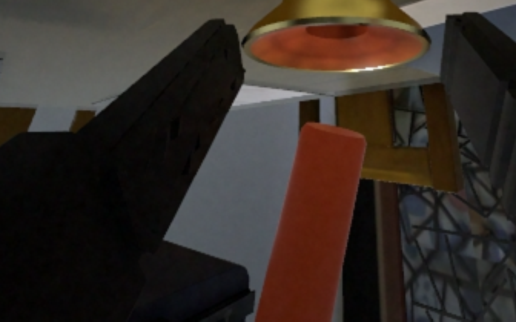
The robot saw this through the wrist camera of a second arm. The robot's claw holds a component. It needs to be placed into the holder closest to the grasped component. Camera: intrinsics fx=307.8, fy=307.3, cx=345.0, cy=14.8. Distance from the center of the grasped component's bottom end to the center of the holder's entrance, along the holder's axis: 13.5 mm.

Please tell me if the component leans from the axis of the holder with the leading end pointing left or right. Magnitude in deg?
14 degrees right

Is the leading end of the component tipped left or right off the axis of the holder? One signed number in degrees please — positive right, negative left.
14

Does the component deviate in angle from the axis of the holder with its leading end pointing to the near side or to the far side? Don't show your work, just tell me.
Near side

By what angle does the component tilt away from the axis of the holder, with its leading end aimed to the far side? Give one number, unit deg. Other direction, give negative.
-8
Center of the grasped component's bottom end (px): [335, 129]
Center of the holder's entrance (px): [337, 54]
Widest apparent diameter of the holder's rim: 165 px
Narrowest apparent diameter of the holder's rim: 44 px
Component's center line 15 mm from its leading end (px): [314, 224]
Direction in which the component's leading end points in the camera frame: [0.22, -0.95, 0.24]
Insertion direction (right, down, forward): [-0.02, -0.93, 0.37]
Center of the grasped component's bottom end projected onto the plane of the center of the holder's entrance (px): [334, 54]
